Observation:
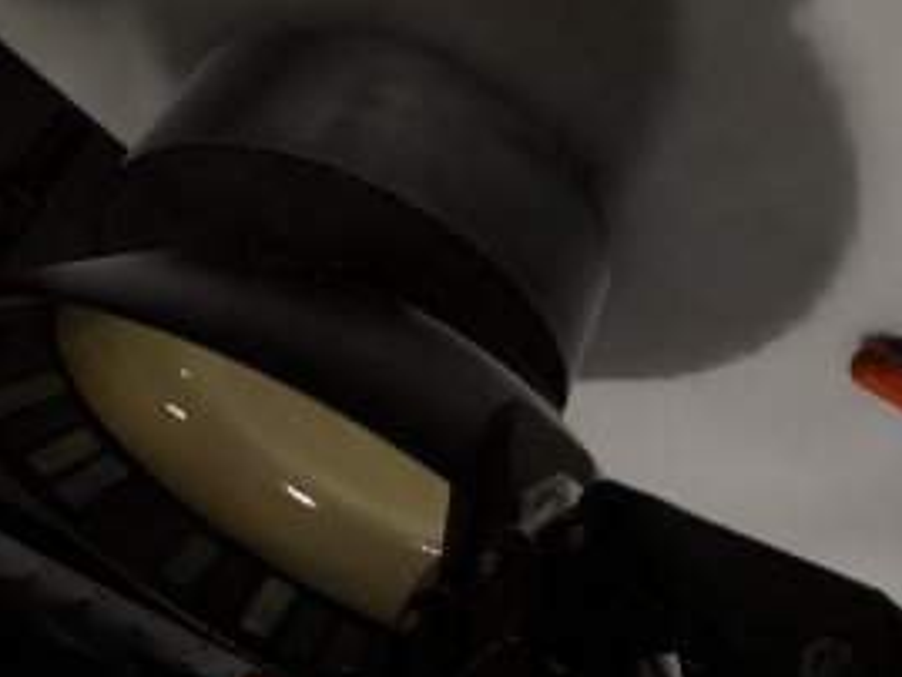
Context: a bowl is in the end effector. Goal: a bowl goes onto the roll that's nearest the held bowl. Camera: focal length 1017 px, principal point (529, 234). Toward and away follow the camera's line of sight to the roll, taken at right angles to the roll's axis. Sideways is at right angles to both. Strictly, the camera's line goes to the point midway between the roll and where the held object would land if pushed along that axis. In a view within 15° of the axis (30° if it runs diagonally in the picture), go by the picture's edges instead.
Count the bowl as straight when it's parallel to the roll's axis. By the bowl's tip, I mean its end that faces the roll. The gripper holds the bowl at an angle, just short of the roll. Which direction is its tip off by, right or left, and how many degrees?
Right, 7 degrees
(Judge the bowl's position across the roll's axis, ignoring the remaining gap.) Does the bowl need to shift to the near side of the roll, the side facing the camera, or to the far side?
far
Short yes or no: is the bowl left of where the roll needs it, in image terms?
No
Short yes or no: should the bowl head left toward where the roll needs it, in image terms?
Yes
